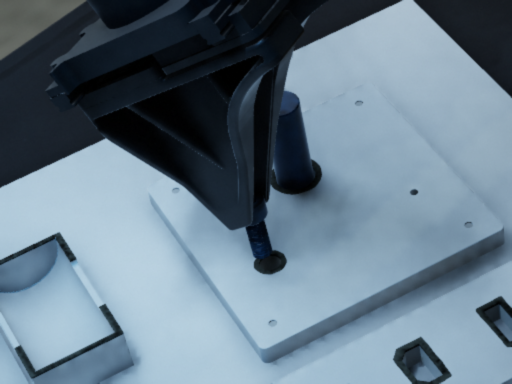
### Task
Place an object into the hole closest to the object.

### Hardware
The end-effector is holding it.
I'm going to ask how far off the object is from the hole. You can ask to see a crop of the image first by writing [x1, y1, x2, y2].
[220, 190, 320, 290]
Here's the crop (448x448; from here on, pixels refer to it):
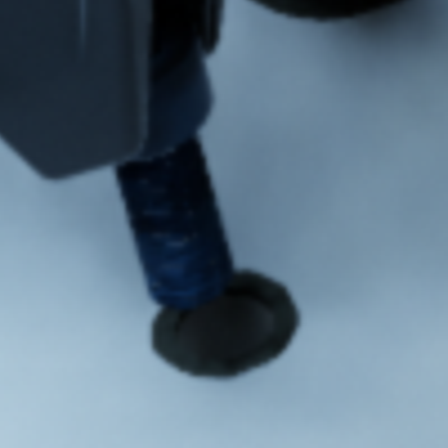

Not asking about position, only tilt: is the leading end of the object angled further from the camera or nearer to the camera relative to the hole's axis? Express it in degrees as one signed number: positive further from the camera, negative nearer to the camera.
-6.6

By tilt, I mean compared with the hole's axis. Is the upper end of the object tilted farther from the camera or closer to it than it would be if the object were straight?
farther

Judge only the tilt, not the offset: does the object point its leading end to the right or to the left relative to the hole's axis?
right

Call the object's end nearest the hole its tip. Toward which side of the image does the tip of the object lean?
Right

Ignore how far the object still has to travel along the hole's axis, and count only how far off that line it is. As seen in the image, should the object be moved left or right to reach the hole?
Right

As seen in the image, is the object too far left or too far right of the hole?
Too far left
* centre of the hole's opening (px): [224, 323]
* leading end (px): [192, 282]
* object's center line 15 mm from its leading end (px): [157, 156]
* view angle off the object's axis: 50.5°
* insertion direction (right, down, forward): [0.16, 0.70, 0.70]
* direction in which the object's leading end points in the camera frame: [0.21, 0.76, 0.61]
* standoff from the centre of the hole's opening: 6.2 mm
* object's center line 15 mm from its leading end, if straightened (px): [165, 167]
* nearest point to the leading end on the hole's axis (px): [214, 277]
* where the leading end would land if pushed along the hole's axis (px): [203, 328]
